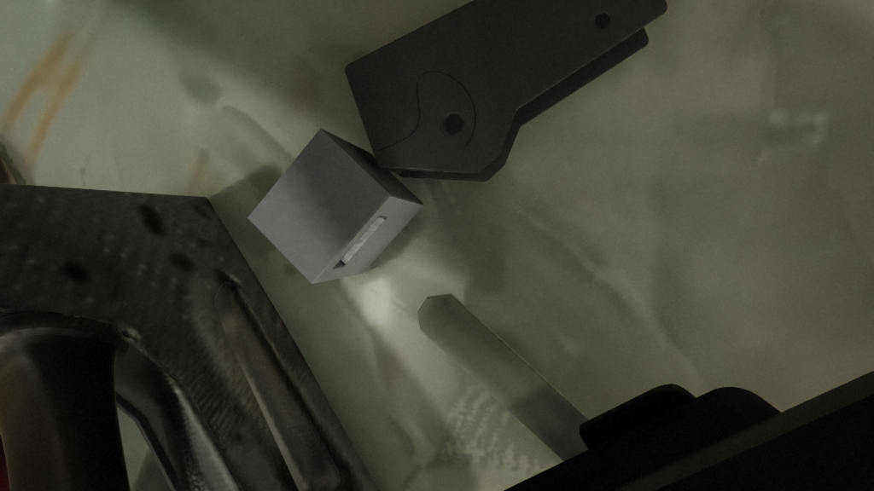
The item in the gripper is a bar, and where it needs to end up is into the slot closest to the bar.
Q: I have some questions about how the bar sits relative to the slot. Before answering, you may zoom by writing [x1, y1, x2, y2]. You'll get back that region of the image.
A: [290, 160, 580, 450]
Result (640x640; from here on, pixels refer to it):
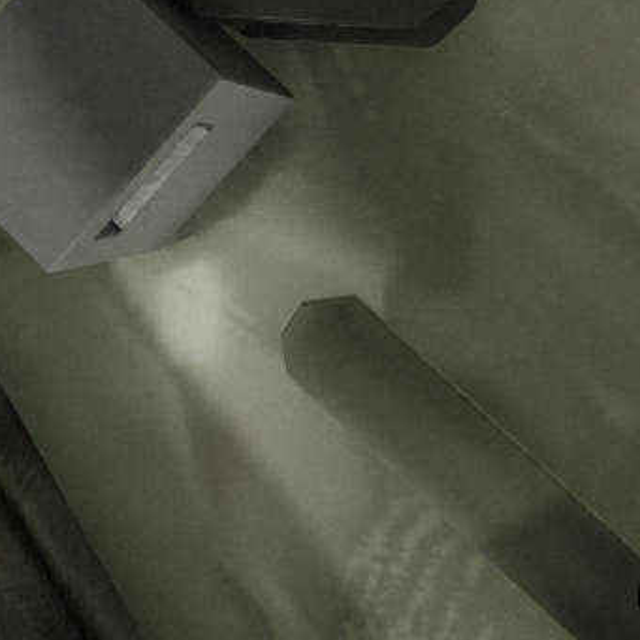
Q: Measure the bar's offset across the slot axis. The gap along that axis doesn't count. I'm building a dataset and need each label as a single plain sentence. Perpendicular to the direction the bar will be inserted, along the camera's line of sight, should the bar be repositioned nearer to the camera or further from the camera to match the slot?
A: It should be repositioned nearer to the camera.
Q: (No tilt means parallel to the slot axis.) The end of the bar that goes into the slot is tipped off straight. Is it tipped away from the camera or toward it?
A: toward
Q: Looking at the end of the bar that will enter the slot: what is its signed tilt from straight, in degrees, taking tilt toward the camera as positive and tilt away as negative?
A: 8°
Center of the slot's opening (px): (155, 181)
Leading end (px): (293, 311)
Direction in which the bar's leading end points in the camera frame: [-0.73, -0.68, 0.00]
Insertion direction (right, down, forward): [-0.71, -0.68, 0.14]
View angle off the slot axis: 75°
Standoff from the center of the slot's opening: 0.026 m
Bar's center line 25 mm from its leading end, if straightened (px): (424, 440)
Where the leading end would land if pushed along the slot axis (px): (162, 182)
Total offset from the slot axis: 0.003 m
